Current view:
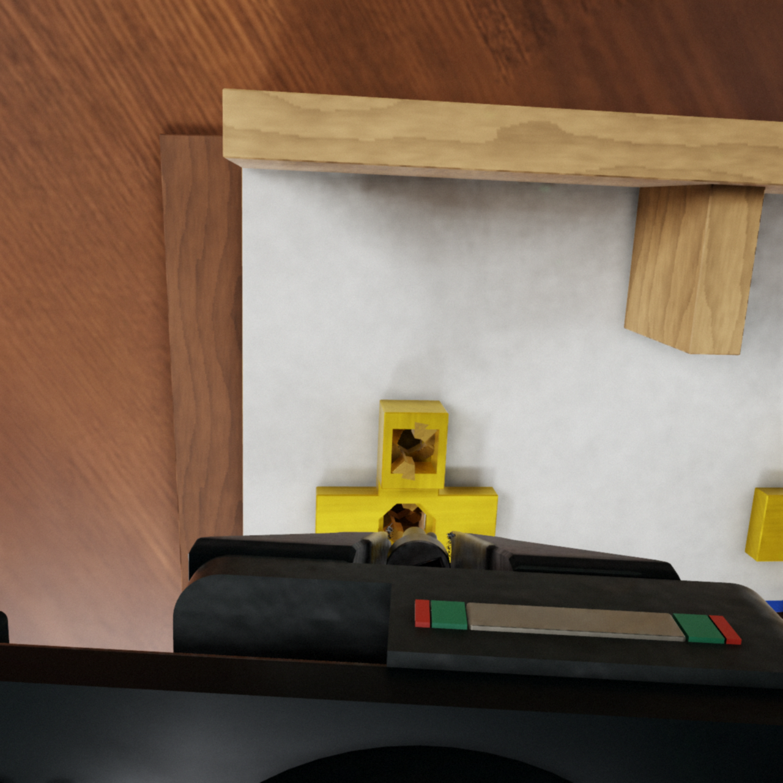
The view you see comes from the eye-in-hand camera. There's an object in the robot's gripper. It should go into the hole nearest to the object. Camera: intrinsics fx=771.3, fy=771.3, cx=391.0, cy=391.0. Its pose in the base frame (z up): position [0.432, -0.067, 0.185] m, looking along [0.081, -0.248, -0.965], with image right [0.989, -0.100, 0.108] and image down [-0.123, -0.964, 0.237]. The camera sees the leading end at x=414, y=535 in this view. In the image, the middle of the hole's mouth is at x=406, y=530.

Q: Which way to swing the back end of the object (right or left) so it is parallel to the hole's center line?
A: right

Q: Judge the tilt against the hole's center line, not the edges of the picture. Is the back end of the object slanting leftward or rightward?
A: It slants leftward.

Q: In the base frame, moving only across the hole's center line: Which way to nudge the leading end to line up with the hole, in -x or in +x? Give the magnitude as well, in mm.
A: -x, 0.3 mm

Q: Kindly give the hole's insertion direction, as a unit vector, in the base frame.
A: [0.00, 0.00, -1.00]

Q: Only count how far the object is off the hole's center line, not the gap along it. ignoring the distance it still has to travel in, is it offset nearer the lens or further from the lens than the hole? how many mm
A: nearer the lens, 5.5 mm

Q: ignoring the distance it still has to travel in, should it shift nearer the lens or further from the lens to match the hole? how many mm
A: further from the lens, 5.5 mm

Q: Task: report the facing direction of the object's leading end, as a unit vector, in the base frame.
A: [0.09, 0.00, -1.00]

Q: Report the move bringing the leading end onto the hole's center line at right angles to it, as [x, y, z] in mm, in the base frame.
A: [-0.3, -5.7, 0.0]

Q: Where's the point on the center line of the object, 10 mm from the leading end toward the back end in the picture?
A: x=416, y=554

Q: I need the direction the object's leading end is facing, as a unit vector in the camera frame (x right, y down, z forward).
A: [-0.02, -0.25, 0.97]

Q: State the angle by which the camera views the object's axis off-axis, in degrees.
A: 25°

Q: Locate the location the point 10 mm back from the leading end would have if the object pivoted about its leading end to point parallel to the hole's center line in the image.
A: x=420, y=553

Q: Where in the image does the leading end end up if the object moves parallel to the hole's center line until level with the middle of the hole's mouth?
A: x=406, y=510
